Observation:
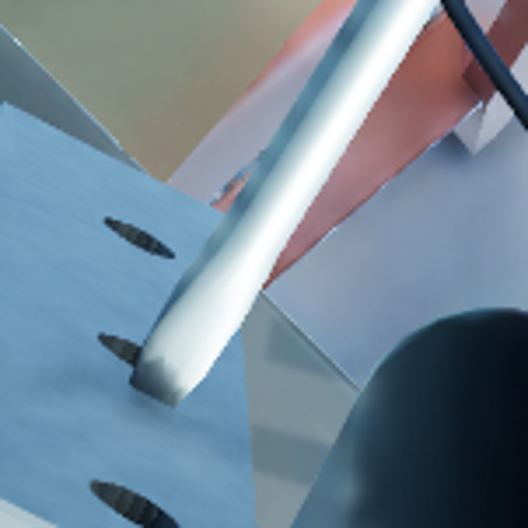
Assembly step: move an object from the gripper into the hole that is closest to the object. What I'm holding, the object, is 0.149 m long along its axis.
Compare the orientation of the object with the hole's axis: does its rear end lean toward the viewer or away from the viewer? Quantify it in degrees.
9 degrees toward

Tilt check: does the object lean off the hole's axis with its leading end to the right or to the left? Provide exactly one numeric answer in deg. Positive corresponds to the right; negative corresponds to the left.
-3

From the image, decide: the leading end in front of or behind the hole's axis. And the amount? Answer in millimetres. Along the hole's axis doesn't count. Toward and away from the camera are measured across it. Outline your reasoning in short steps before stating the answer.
Leading end at (151,395), hole at (137,356)
Gap along the axis ≈ 0.7 mm
Pushed straight in, it lands at (146,404)
Its miss has a component of 37.5 px toward the viewer
Scale that way ≈ 4.04 px/mm
Offset = 37.5 / 4.04 = 9.3 mm
Answer: 9.3 mm in front

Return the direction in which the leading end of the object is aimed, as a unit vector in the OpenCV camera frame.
[-0.47, 0.78, 0.41]

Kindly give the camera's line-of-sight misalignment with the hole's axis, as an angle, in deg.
75

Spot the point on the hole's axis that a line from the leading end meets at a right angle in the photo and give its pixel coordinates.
(142,347)

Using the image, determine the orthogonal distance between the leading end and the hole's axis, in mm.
9.5
